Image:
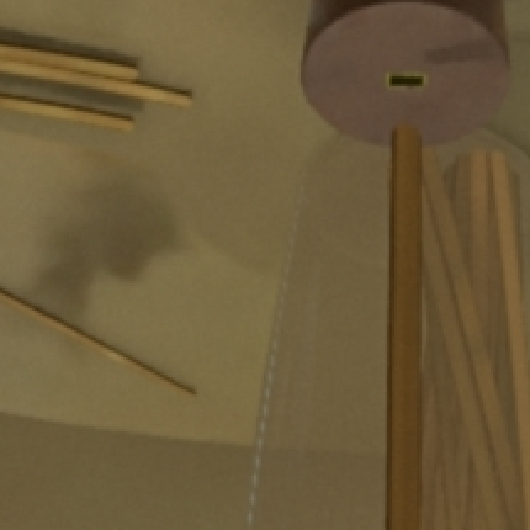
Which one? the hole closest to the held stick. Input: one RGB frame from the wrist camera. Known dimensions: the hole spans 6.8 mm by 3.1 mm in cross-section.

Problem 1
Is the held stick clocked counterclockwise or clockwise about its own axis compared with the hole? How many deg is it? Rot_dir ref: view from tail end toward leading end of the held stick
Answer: Hard to tell from this view: probably between 32° clockwise and 0°. I'd look again from closer, or from another side.
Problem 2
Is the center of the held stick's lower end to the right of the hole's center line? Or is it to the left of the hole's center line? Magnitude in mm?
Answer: 0 mm
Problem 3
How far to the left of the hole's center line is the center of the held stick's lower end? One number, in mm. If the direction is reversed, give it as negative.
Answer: 0
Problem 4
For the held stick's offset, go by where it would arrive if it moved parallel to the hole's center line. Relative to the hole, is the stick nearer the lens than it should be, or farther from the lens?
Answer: Nearer
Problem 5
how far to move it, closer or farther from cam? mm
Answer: farther, 4 mm
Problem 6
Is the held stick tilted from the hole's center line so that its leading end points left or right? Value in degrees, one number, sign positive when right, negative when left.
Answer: 0
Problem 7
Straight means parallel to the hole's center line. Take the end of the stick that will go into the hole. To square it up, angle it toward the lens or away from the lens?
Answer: Away from the lens
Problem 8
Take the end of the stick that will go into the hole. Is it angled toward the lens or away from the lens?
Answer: Toward the lens
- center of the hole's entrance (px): (405, 80)
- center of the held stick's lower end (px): (406, 126)
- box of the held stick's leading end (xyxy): [392, 122, 419, 131]
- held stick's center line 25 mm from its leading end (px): (405, 239)
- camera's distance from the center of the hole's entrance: 17.3 cm
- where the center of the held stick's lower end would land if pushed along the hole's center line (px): (407, 67)
